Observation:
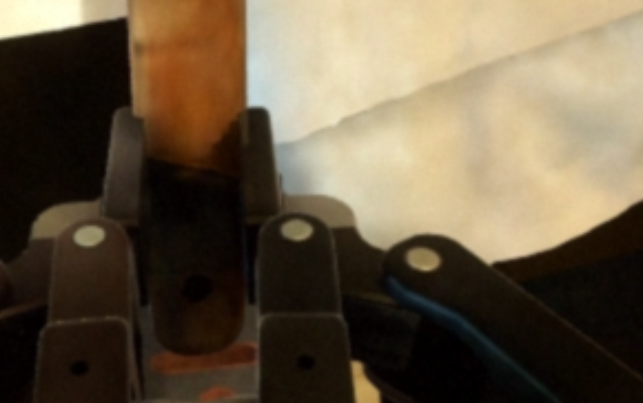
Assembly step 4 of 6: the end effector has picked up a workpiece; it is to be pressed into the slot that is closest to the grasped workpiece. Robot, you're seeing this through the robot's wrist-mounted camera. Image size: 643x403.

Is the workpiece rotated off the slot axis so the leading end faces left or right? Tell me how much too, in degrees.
0°
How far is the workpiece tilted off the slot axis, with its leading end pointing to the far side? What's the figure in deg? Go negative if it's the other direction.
-1
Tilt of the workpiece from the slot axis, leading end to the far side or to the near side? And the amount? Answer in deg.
1° to the near side
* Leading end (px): x=198, y=347
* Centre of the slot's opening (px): x=209, y=356
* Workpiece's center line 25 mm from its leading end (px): x=195, y=263
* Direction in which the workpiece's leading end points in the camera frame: [0.04, 0.78, 0.62]
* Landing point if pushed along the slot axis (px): x=199, y=351
